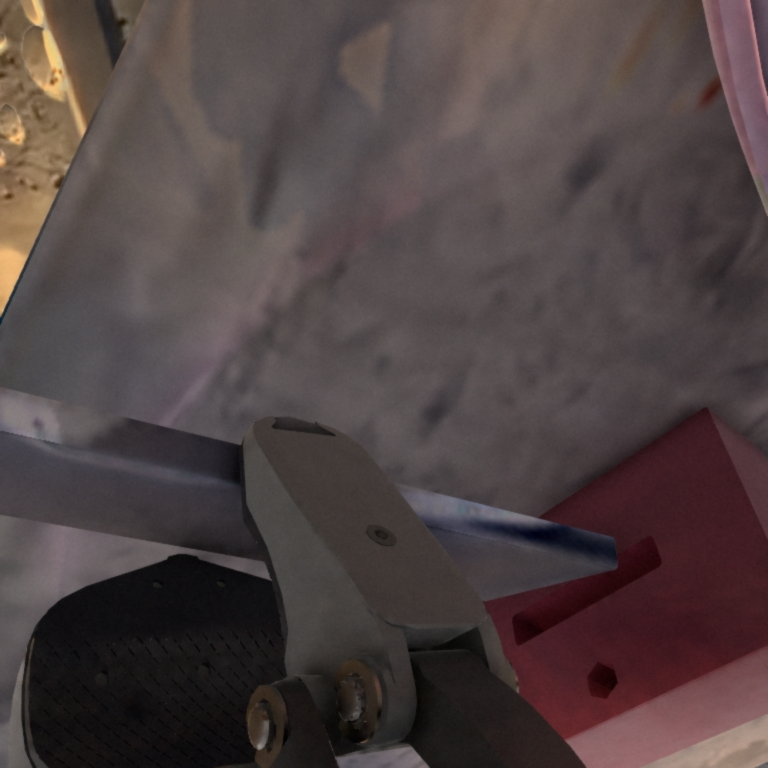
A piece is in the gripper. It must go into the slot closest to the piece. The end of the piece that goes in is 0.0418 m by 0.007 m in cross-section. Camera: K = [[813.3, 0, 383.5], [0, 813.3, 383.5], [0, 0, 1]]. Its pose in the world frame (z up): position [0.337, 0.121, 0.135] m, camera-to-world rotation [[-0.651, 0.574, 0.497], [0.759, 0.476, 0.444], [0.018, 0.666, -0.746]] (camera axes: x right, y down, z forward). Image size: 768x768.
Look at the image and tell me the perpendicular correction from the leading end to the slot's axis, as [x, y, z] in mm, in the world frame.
[1.4, 0.0, -1.1]
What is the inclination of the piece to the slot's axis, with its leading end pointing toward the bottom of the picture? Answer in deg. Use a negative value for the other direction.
-13
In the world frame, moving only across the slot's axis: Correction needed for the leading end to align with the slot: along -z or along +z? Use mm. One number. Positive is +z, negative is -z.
-1.1
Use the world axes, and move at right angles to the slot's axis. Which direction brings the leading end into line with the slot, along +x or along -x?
+x
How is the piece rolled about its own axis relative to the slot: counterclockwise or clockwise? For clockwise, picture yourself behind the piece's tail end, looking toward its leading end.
Clockwise
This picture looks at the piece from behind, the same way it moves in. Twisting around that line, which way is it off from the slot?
Clockwise.
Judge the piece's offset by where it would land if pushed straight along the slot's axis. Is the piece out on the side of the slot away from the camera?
No
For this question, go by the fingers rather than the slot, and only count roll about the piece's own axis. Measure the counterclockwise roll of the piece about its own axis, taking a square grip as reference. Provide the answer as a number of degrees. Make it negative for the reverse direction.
-18
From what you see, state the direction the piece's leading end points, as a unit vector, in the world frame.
[-0.16, 0.97, -0.16]
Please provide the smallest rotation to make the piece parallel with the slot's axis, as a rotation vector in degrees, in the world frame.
[9, 0, -9]
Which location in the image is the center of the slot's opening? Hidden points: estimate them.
(581, 592)
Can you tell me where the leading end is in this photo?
(548, 572)
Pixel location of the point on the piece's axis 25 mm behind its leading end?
(458, 553)
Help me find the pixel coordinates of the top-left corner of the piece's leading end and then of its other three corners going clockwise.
(488, 574), (617, 536), (620, 570), (489, 603)
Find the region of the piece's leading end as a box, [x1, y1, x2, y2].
[488, 536, 620, 603]
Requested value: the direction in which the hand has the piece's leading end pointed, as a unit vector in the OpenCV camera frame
[0.84, 0.27, 0.47]
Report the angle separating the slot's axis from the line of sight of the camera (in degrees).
45
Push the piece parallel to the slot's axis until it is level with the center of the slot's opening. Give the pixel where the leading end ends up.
(587, 594)
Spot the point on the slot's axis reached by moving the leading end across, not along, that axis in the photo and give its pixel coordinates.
(542, 571)
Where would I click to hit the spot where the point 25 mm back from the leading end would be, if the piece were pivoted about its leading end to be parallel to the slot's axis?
(468, 527)
